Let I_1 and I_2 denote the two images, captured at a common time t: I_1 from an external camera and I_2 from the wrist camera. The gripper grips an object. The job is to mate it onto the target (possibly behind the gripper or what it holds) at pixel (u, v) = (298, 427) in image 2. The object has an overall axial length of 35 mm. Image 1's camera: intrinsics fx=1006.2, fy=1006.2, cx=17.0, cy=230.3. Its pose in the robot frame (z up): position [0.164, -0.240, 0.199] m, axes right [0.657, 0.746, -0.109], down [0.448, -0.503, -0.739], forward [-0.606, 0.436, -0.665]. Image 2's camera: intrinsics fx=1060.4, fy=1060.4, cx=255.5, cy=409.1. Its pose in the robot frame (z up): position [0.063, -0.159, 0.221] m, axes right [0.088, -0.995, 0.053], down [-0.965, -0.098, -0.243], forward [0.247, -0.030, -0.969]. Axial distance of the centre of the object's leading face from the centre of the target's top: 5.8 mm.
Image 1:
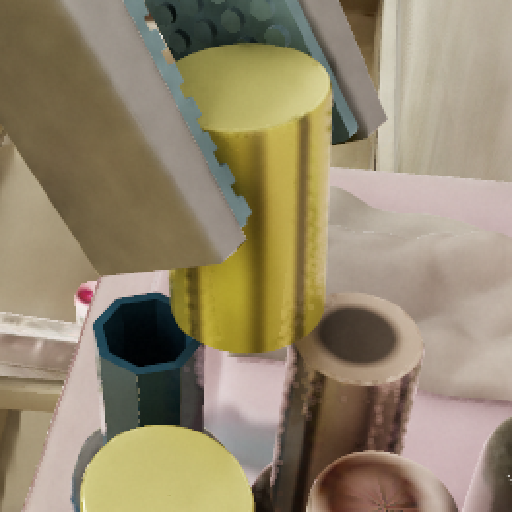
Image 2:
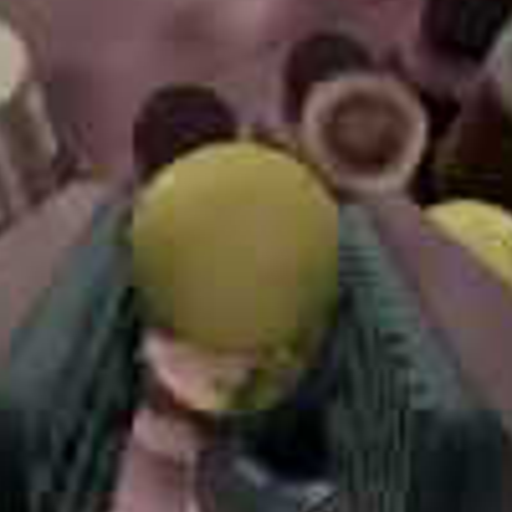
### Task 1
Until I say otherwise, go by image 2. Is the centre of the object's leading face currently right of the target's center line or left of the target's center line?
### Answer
left

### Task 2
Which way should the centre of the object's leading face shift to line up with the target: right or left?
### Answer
right

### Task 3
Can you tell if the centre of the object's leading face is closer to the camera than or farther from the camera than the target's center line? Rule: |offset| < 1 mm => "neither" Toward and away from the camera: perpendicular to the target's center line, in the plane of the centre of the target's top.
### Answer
farther

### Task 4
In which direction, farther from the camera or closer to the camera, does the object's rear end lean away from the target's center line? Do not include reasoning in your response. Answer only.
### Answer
closer

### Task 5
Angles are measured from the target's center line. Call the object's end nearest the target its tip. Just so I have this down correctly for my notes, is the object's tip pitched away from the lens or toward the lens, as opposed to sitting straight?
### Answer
Away
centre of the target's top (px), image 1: (147, 331)
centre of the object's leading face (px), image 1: (246, 301)
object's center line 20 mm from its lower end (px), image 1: (243, 185)
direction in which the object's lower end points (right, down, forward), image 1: [0.16, 0.78, 0.61]
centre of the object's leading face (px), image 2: (232, 333)
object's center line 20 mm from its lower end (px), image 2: (234, 289)
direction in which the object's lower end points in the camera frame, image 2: [-0.04, 0.16, 0.99]
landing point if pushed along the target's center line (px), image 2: (230, 347)
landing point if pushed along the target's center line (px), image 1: (244, 329)

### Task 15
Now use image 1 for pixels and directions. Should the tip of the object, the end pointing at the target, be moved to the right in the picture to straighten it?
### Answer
No

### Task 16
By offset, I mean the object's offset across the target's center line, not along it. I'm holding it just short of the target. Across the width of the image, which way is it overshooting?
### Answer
To the right.

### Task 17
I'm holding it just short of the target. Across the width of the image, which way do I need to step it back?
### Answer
To the left.
